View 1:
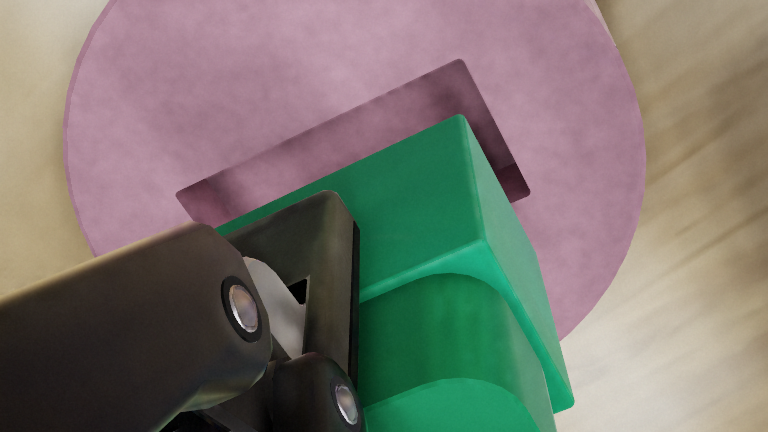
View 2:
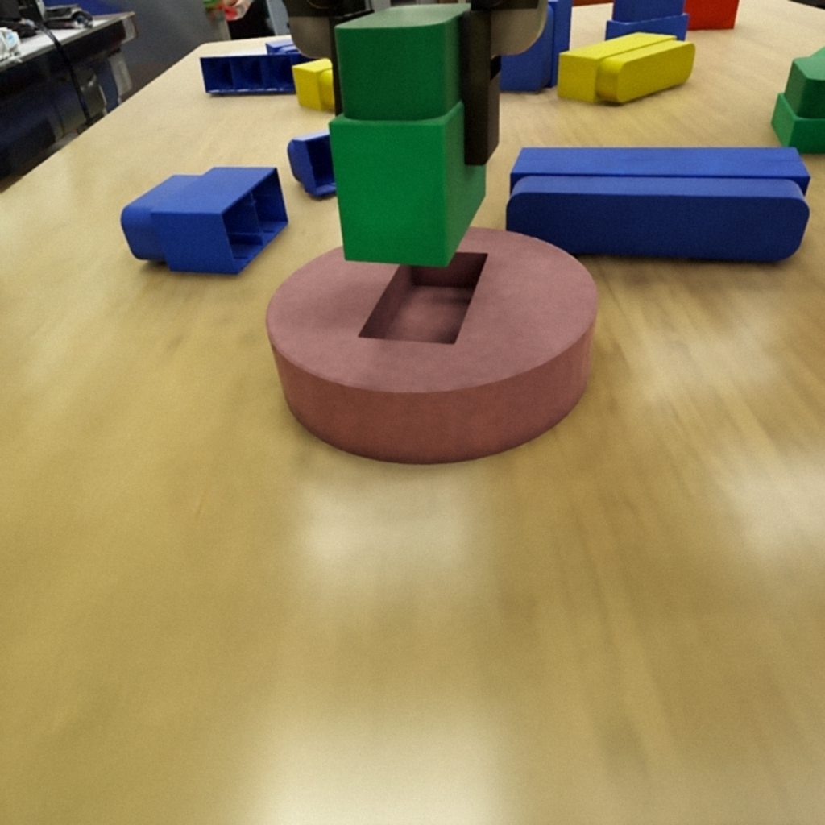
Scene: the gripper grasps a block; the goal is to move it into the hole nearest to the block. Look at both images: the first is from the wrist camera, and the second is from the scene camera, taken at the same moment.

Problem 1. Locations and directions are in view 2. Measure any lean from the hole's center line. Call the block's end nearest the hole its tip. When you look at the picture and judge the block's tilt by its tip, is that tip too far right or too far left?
The tip is too far left.

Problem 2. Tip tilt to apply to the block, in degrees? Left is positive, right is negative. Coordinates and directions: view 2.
-2°

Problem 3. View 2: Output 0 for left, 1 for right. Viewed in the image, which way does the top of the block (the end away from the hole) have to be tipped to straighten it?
0

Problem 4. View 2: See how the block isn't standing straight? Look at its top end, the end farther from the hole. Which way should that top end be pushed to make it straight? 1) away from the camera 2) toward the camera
2
